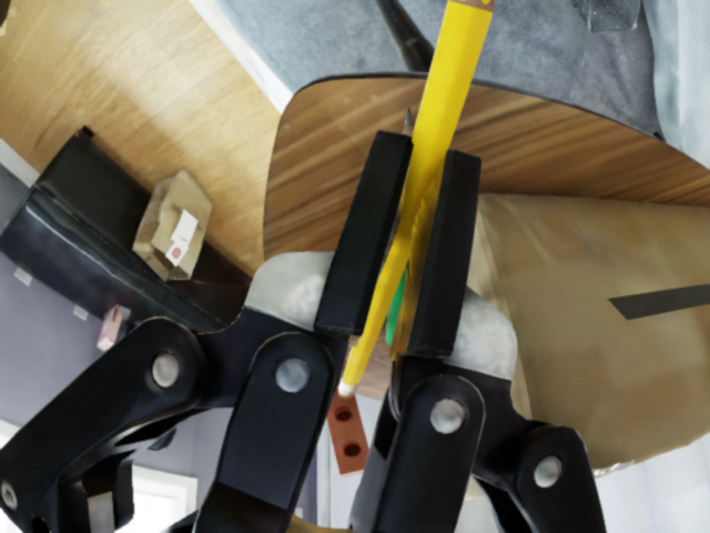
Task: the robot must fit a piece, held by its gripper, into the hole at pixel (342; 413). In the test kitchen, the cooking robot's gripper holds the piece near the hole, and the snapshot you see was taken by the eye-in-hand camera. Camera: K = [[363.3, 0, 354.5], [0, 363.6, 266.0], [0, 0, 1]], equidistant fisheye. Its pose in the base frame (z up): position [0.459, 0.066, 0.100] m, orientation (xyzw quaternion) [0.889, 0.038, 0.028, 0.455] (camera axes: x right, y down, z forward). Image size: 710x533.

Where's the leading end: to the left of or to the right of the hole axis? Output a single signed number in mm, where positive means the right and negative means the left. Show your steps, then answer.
Leading end at [345, 393], hole at [342, 413]
Gap along the axis ≈ 11.3 mm
Pushed straight in, it lands at [347, 400]
Its miss has a component of 4.3 px to the right
Scale that way ≈ 2.12 px/mm
Offset = 4.3 / 2.12 = 2.0 mm
Answer: +2.0

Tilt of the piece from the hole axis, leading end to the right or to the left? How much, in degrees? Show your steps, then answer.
Leading end at [345, 393]
50 mm back along its center line: [363, 341]
If it were straight, that would be at [334, 352]
The difference has a component of 28.8 px to the right
At about 3.07 px/mm, that's 28.8 / 3.07 = 9.4 mm
Its rear end leans asin(9.4 / 50) = 11° that way, so its leading end points to the left
Answer: Left, 11°

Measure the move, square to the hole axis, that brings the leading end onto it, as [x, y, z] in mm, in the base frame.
[-2.1, -0.3, 6.7]

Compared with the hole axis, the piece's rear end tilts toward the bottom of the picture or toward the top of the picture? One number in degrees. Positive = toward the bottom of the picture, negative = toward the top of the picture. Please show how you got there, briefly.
Leading end at [345, 393]
50 mm back along its center line: [363, 341]
If it were straight, that would be at [334, 352]
The difference has a component of 11.8 px toward the top of the picture
At about 2.81 px/mm, that's 11.8 / 2.81 = 4.2 mm
Its rear end leans asin(4.2 / 50) = 5° that way, so its leading end points toward the bottom of the picture
Answer: -5

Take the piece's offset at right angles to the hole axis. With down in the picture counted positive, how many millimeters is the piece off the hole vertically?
-6.7 mm

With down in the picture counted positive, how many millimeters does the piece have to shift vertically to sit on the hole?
6.7 mm

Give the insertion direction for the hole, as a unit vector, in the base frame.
[0.14, -0.99, 0.00]

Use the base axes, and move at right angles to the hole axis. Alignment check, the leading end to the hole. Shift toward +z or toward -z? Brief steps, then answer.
Move to the right ≈ -2.0 mm, along [0.99, 0.14, 0.02]
Move toward the bottom of the picture ≈ 6.7 mm, along [-0.02, 0.00, 1.00]
z: -2.0 × 0.02 + 6.7 × 1.0 = 6.7 mm
Answer: +z
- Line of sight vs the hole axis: 13°
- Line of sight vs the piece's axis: 21°
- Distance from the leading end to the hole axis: 7.0 mm
